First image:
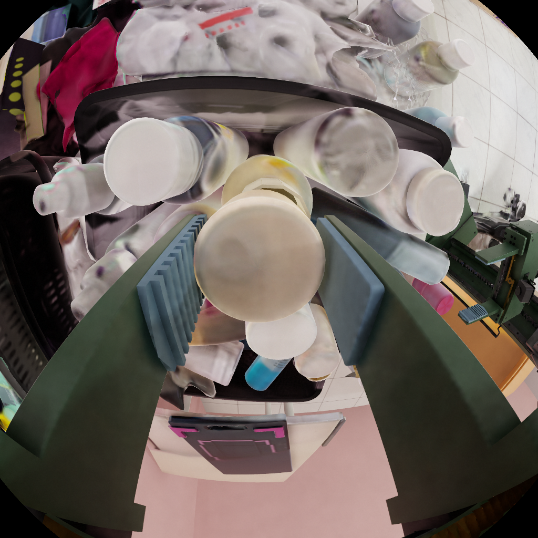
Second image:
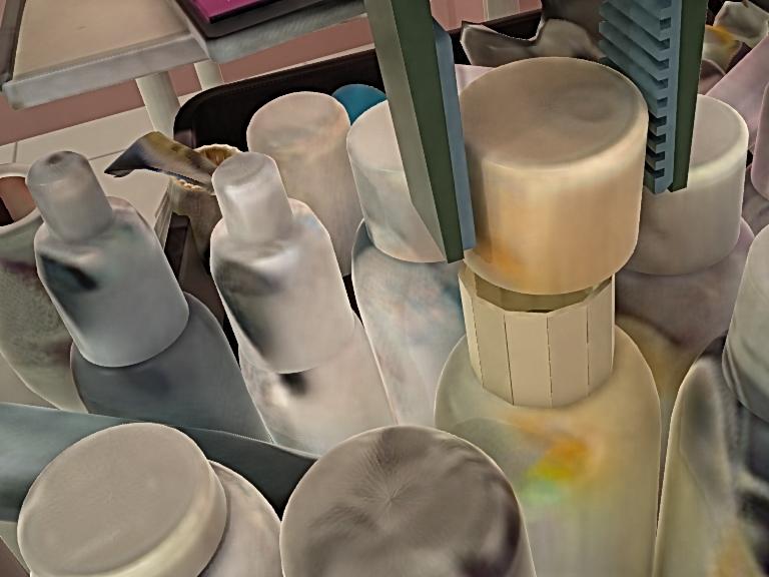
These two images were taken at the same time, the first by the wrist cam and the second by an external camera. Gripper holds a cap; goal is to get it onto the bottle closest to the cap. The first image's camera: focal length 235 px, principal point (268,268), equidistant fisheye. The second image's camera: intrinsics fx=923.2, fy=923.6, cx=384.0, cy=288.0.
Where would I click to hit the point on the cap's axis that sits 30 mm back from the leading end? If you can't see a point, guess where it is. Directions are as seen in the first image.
(260,265)

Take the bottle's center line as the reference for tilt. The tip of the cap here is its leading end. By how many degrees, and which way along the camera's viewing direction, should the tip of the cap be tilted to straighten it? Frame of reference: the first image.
5° toward the camera

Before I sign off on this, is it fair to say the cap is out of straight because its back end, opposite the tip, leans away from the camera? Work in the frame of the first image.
No

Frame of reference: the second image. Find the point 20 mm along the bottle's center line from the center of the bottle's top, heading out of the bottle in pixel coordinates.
(530,190)

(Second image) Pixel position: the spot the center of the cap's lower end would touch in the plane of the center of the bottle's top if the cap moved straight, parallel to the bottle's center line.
(545,246)

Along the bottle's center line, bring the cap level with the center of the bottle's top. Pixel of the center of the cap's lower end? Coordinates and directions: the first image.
(260,234)

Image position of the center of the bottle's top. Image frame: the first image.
(271,224)

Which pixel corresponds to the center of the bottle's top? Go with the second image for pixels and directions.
(535,264)

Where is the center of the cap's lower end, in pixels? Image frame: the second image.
(544,230)

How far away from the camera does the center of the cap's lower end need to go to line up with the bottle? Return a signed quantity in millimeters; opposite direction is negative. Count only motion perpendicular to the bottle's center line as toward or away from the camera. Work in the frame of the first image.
-4

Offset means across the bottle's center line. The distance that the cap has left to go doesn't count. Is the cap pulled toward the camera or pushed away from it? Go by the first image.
pushed

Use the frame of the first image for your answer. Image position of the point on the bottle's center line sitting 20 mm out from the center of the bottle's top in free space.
(274,241)

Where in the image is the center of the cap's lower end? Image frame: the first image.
(260,238)

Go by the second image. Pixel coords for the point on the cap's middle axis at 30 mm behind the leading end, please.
(543,118)
